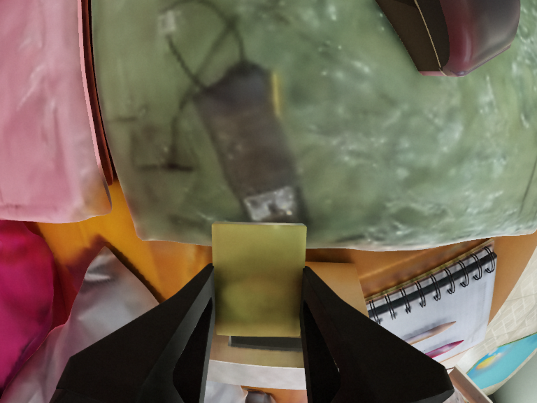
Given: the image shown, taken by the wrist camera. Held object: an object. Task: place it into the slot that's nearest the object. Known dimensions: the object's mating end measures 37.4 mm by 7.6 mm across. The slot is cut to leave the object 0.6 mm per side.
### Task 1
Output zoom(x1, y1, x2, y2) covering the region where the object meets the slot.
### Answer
zoom(150, 153, 400, 403)
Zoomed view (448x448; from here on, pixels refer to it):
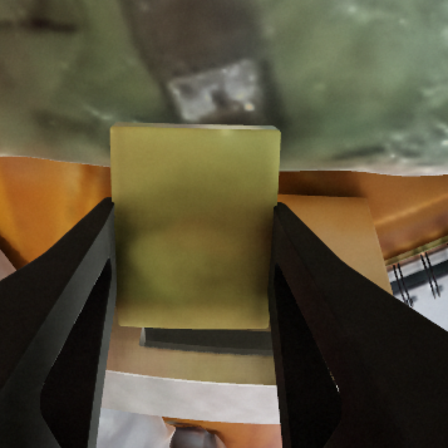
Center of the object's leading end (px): x=193, y=322
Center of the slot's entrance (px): x=210, y=340
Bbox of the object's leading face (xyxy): [117, 312, 268, 329]
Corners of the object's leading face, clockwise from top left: x=122, y=312, x=264, y=314, x=268, y=329, x=117, y=327
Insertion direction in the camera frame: [-0.04, 0.89, 0.45]
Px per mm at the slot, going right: 3.6
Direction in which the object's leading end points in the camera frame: [-0.02, 1.00, 0.06]
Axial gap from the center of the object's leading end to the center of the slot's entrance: 12.6 mm
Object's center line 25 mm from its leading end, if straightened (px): x=195, y=258
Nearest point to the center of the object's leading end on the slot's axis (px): x=212, y=314
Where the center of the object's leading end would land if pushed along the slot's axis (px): x=192, y=348
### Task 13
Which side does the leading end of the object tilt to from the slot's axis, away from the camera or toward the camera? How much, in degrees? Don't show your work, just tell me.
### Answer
23° toward
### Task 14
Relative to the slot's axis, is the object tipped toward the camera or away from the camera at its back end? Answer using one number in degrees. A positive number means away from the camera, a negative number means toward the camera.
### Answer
23
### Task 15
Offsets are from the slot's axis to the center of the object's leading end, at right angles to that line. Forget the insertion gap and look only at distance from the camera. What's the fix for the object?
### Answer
Move it away from the camera.
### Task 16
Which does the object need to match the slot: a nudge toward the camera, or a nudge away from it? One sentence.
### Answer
It needs a nudge away from the camera.
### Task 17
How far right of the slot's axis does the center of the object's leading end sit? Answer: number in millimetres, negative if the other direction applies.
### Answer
-4.6
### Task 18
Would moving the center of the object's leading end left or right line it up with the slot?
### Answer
Right
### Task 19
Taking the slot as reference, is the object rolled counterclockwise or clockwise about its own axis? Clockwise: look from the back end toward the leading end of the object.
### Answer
Counterclockwise
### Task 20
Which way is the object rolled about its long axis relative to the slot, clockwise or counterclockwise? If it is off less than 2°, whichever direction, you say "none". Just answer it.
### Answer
Counterclockwise
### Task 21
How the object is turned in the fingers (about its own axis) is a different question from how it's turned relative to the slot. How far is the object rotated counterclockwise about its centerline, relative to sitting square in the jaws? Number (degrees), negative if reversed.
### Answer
0
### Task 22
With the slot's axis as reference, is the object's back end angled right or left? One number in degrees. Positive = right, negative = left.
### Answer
-1
